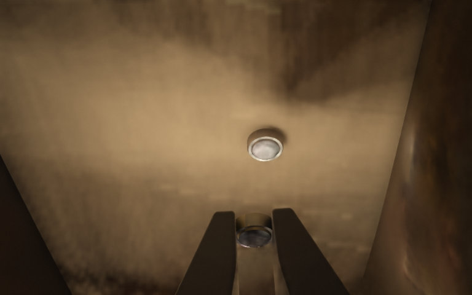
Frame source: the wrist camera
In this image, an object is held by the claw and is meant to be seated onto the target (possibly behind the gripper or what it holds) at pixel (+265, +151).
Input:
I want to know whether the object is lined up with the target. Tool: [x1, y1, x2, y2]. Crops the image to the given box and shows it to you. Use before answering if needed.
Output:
[190, 60, 390, 260]
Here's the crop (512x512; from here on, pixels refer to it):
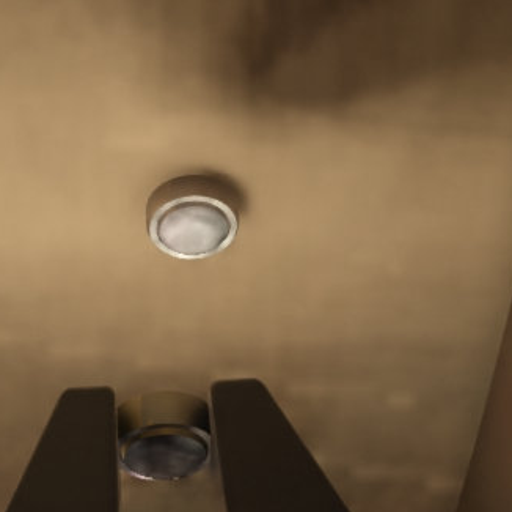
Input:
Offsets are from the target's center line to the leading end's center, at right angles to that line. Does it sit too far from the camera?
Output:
No.
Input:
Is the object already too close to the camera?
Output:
Yes
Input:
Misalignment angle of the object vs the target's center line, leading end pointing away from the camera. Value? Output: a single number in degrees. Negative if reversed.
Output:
-4
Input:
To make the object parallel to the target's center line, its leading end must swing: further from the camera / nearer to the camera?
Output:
Further
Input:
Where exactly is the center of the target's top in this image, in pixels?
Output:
x=193, y=233
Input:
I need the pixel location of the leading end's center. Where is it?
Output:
x=162, y=420
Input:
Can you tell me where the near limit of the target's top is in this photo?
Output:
x=192, y=199
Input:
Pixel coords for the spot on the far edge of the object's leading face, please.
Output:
x=164, y=450
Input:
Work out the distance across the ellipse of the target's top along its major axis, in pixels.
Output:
91 px
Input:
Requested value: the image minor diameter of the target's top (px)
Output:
65 px
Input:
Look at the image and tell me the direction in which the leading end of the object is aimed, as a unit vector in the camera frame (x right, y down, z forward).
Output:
[-0.03, -0.74, 0.67]
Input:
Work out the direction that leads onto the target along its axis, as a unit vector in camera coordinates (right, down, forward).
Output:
[-0.01, -0.69, 0.72]
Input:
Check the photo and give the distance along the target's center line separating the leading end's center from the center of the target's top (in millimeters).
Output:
23.4 mm
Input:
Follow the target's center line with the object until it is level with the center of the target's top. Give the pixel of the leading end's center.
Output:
x=153, y=217
